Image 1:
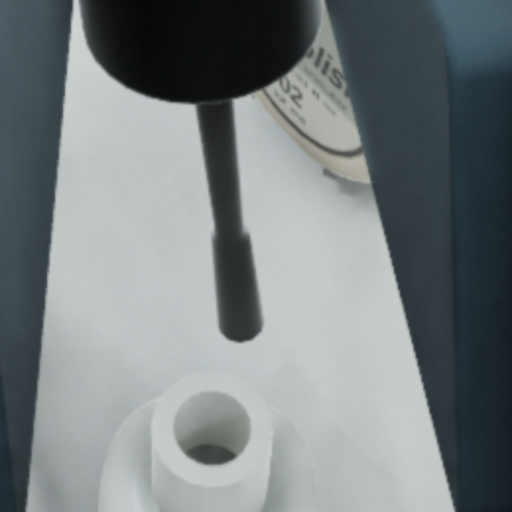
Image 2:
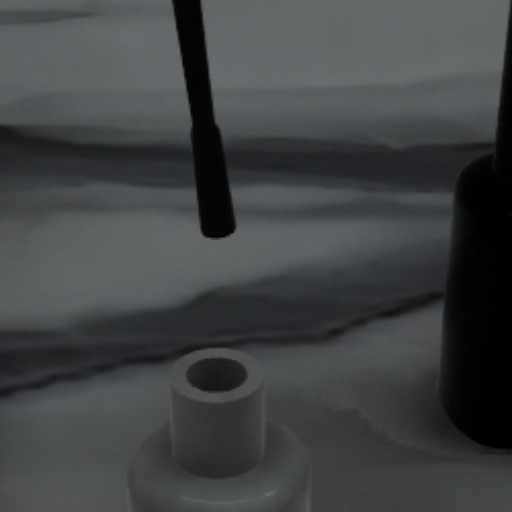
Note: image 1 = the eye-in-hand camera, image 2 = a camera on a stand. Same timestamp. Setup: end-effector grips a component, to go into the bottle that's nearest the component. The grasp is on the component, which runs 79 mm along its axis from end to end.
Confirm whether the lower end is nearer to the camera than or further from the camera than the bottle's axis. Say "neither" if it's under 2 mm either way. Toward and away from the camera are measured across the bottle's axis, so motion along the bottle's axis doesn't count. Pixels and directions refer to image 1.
neither

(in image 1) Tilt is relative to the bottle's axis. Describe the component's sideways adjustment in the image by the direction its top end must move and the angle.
Right, 6°

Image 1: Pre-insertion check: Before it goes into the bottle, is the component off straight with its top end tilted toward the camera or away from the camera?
Its top end is tilted 3° away from the camera.
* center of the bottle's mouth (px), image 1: (212, 427)
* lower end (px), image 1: (240, 321)
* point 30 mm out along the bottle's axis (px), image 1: (220, 247)
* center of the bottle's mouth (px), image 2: (216, 374)
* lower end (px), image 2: (218, 228)
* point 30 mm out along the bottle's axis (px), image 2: (211, 135)
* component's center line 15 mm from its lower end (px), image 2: (201, 105)
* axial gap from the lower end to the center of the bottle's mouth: 18.0 mm
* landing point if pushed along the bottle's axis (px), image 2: (221, 364)
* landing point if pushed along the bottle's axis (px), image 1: (234, 424)

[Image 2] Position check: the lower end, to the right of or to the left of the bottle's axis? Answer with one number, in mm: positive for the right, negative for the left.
0.6
